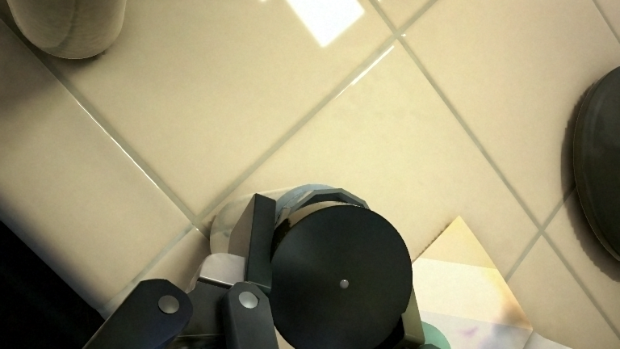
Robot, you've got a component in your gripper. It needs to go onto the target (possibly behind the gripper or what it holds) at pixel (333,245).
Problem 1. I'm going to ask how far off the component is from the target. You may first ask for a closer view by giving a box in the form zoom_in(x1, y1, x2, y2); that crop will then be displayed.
zoom_in(190, 109, 430, 349)
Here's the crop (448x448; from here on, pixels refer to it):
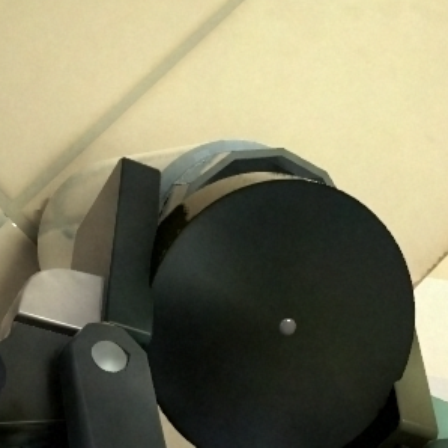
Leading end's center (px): (259, 308)
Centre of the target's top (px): (266, 254)
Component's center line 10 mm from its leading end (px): (281, 323)
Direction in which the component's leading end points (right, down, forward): [-0.31, -0.05, 0.95]
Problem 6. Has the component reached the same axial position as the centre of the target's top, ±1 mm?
No
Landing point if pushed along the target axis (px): (229, 302)
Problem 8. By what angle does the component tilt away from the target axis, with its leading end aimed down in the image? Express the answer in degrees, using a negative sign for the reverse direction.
-9
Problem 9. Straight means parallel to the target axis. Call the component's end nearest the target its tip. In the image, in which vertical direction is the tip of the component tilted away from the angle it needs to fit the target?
Up
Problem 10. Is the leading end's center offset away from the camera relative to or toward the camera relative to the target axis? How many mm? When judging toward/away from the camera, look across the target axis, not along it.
6 mm toward
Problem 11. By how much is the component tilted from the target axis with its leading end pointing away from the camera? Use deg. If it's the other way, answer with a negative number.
+5
